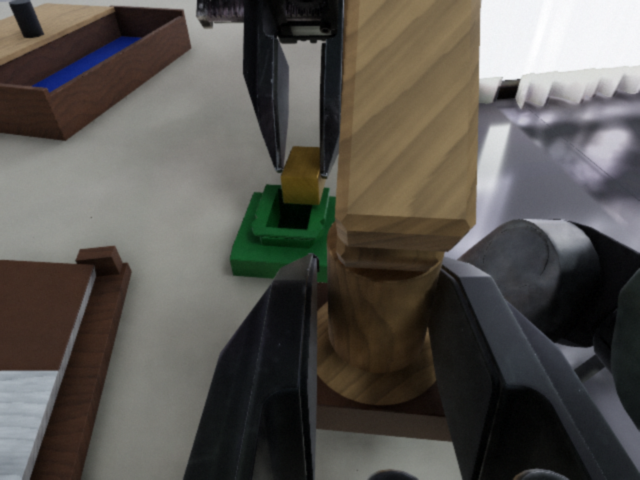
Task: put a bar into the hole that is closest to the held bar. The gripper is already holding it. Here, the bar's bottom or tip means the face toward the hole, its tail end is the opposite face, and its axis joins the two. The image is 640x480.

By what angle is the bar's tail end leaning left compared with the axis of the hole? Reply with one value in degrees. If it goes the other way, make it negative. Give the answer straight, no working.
+1
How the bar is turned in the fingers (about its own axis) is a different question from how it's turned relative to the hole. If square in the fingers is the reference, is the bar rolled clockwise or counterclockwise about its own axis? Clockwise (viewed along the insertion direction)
Clockwise
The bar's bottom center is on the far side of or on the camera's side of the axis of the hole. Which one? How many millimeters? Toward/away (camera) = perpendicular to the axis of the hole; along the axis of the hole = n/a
Far side, 11.6 mm
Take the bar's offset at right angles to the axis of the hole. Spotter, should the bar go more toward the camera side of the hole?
Yes
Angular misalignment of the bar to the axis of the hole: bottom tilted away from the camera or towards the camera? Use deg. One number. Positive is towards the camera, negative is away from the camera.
+1
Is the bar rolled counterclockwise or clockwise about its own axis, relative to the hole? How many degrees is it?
Clockwise, 2 degrees
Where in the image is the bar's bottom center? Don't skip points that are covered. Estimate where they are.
(306, 188)
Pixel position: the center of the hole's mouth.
(291, 208)
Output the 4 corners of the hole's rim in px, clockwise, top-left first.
(277, 188), (315, 190), (307, 229), (264, 227)
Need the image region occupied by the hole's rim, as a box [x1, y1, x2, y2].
[264, 188, 315, 229]
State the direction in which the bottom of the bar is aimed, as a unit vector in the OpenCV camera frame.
[0.04, 0.76, 0.65]
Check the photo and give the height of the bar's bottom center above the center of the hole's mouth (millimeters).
1.9 mm
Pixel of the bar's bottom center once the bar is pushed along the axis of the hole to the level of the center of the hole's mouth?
(306, 191)
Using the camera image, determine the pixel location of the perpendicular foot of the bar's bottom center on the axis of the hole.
(291, 204)
